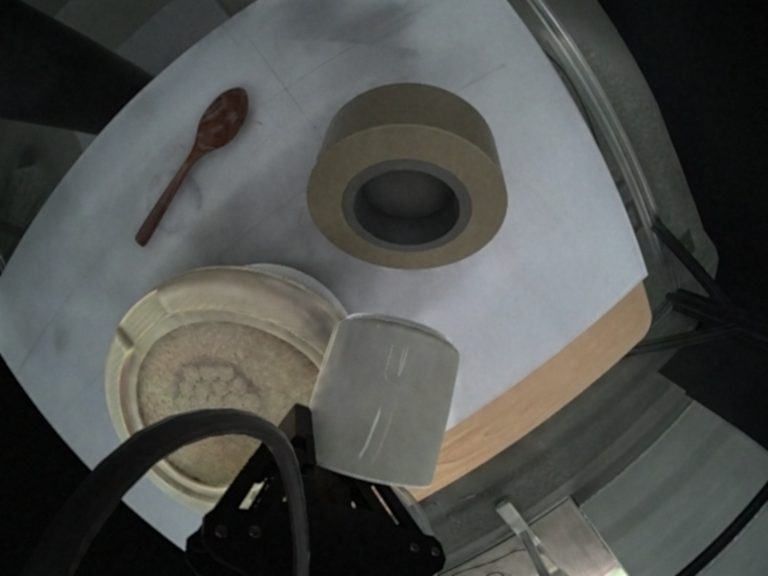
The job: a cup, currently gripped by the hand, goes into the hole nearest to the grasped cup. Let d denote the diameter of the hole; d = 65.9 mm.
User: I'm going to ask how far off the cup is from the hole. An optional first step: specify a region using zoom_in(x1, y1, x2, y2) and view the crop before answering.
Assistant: zoom_in(150, 136, 590, 576)
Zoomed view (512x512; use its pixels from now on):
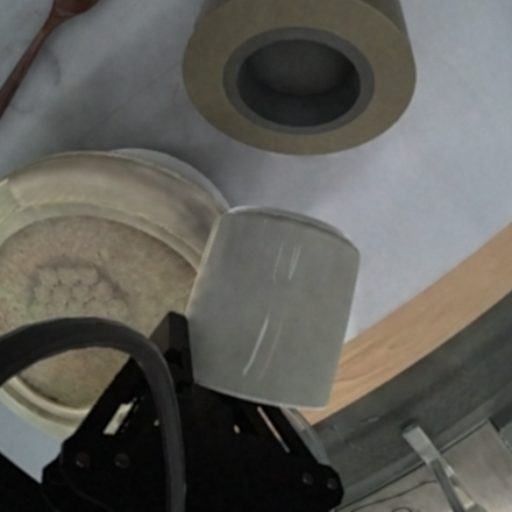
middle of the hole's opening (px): [298, 87]
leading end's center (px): [290, 231]
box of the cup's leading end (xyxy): [227, 205, 354, 252]
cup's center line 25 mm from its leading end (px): [275, 288]
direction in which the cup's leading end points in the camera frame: [0.25, -0.89, 0.37]
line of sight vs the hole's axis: 45°
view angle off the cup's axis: 75°
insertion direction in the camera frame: [0.08, -0.84, 0.54]
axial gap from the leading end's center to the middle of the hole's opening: 83.2 mm
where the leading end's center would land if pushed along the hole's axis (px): [298, 88]
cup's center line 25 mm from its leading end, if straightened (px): [286, 288]

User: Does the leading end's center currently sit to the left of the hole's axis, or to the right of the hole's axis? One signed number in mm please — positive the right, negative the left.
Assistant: 0.0

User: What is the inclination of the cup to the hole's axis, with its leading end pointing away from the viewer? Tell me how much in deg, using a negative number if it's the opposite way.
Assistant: -10

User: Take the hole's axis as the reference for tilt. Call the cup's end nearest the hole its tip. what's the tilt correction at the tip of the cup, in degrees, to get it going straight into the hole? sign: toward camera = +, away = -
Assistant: -10°

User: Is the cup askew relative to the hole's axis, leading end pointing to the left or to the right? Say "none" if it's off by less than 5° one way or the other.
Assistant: right

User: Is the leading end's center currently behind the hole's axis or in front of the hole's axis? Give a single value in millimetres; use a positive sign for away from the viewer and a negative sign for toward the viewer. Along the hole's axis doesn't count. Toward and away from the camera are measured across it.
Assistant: 0.5
